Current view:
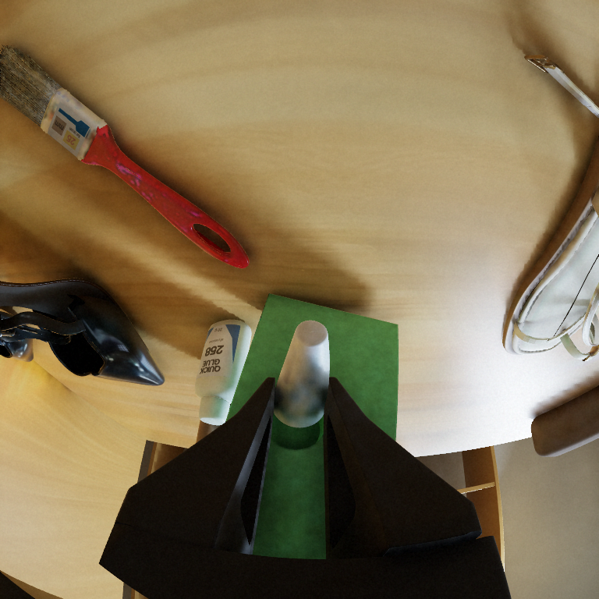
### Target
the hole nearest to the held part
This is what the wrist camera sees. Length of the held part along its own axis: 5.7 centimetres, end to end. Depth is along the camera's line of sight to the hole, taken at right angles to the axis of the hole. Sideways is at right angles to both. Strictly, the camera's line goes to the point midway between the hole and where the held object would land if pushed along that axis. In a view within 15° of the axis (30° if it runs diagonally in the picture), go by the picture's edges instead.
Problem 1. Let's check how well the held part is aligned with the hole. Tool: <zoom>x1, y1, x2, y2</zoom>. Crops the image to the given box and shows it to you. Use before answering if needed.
<zoom>240, 300, 430, 490</zoom>
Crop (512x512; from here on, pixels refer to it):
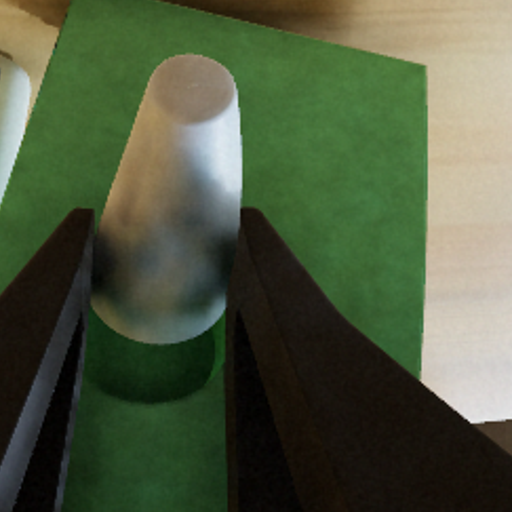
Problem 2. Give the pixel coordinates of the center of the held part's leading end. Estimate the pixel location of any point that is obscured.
(157, 281)
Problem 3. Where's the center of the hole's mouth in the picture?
(146, 325)
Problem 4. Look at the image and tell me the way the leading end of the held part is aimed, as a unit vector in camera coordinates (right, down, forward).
[-0.07, 0.65, 0.76]
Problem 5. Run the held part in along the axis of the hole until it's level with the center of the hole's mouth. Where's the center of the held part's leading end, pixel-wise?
(149, 299)
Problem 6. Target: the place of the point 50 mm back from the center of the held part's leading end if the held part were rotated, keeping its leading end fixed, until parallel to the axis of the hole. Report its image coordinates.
(221, 124)
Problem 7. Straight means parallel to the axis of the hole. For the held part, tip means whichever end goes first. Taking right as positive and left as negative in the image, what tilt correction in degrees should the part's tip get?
-4°
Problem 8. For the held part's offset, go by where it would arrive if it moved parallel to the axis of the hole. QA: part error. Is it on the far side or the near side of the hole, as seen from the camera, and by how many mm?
Far side, 5 mm
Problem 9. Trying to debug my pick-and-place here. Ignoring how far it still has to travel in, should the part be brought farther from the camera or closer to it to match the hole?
Closer
